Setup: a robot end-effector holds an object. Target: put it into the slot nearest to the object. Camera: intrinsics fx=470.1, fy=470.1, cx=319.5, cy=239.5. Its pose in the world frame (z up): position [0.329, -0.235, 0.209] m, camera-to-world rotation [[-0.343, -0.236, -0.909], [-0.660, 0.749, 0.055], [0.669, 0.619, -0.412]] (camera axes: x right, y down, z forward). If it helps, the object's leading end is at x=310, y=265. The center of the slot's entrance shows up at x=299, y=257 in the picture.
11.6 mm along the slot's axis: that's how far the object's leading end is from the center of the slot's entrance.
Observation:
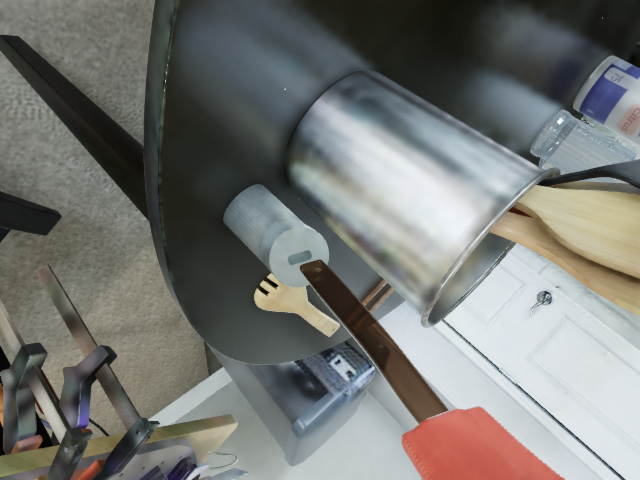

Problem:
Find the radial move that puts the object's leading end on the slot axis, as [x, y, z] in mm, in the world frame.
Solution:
[3.4, 0.8, -3.2]
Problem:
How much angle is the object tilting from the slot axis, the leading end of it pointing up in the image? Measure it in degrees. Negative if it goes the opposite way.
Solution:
2
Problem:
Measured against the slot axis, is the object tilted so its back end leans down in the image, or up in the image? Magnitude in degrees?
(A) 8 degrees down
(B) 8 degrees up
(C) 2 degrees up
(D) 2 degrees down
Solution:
D
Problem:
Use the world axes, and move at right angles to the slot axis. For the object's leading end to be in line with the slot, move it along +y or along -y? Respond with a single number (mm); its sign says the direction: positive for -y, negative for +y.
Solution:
-1
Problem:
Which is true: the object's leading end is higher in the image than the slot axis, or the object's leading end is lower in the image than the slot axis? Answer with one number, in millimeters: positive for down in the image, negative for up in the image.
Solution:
3
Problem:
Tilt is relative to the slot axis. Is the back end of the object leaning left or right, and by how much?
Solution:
Left, 2°
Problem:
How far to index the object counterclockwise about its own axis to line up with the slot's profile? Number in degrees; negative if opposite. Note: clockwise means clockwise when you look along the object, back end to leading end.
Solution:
0
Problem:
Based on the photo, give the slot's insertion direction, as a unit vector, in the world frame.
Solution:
[-0.69, 0.10, -0.72]
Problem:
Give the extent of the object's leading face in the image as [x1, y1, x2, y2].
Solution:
[299, 258, 321, 271]
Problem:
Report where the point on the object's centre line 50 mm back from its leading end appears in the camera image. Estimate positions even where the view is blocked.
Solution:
x=333, y=291
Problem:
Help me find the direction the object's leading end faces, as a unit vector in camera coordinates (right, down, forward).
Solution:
[-0.27, -0.25, 0.93]
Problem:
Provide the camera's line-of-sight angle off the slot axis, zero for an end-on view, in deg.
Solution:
21 degrees
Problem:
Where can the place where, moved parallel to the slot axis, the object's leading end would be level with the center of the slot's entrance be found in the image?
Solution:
x=305, y=260
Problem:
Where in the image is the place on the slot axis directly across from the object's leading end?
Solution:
x=304, y=261
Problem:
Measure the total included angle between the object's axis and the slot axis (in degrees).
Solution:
3 degrees
